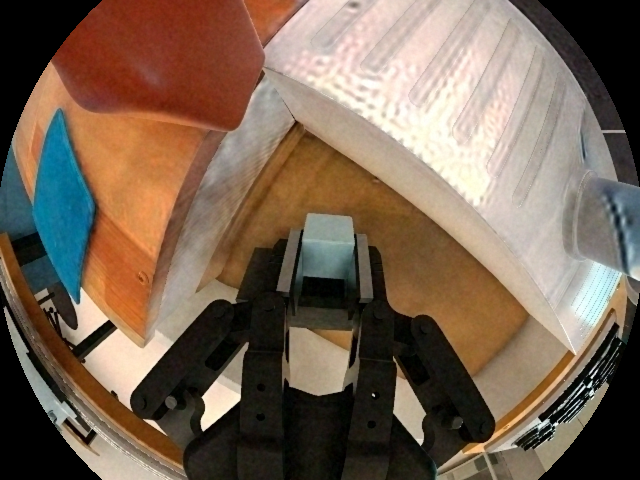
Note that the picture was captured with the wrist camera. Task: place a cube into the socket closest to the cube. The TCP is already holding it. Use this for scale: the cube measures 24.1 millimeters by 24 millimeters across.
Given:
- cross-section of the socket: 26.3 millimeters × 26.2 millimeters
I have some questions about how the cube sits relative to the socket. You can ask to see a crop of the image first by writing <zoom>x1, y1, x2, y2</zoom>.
<zoom>280, 190, 390, 300</zoom>
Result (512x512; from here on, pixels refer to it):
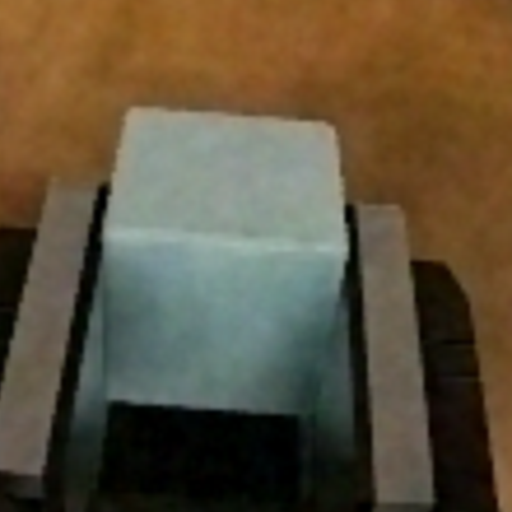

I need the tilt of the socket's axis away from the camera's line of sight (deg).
38°

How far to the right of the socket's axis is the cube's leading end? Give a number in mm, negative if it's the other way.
+0.7

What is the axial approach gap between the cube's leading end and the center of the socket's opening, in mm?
7.4 mm

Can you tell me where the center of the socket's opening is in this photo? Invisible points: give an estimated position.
[202, 406]

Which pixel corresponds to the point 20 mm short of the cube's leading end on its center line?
[226, 202]

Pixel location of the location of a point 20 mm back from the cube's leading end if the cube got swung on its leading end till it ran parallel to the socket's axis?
[219, 211]

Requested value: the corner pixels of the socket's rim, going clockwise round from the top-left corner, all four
[108, 320], [309, 333], [311, 504], [80, 488]

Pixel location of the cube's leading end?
[212, 338]

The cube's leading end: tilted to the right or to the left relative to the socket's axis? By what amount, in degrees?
Left, 2°

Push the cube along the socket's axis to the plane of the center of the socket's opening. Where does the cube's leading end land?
[210, 378]

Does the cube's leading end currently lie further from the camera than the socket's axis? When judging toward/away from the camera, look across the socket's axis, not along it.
Yes

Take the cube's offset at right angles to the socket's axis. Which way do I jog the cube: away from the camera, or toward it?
toward

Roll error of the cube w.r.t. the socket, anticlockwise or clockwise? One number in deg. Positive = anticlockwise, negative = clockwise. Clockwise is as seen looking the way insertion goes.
0

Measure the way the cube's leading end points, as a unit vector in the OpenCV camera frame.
[-0.06, 0.79, 0.61]
